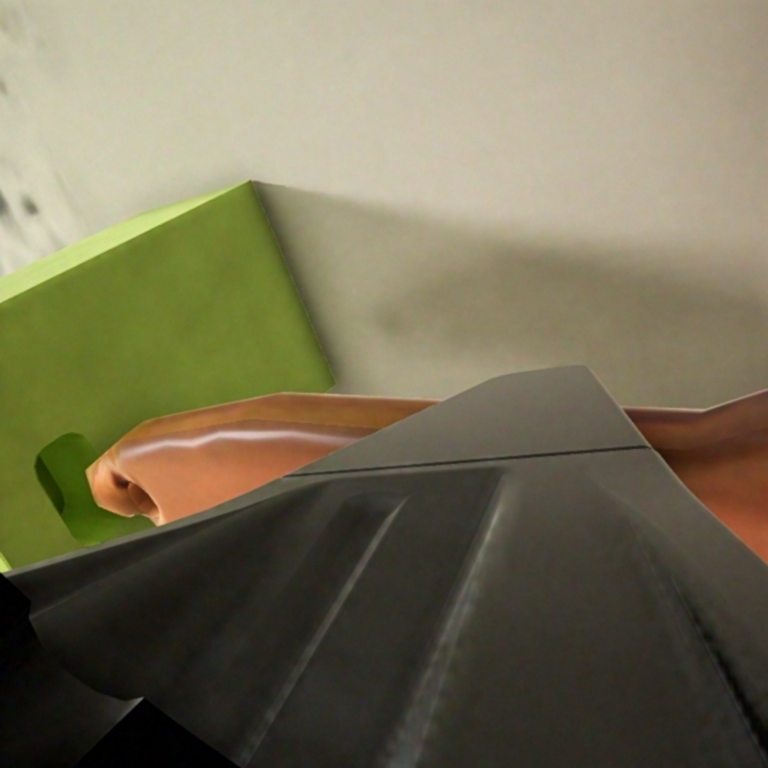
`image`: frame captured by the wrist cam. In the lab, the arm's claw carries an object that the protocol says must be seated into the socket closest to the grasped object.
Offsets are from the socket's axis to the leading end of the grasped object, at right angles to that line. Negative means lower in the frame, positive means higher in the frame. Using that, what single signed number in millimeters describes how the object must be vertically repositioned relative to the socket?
-3 mm
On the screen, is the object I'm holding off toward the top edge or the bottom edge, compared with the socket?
top
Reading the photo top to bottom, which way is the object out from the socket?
Toward the top
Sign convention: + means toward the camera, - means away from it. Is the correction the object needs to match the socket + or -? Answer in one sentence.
The correction is -.
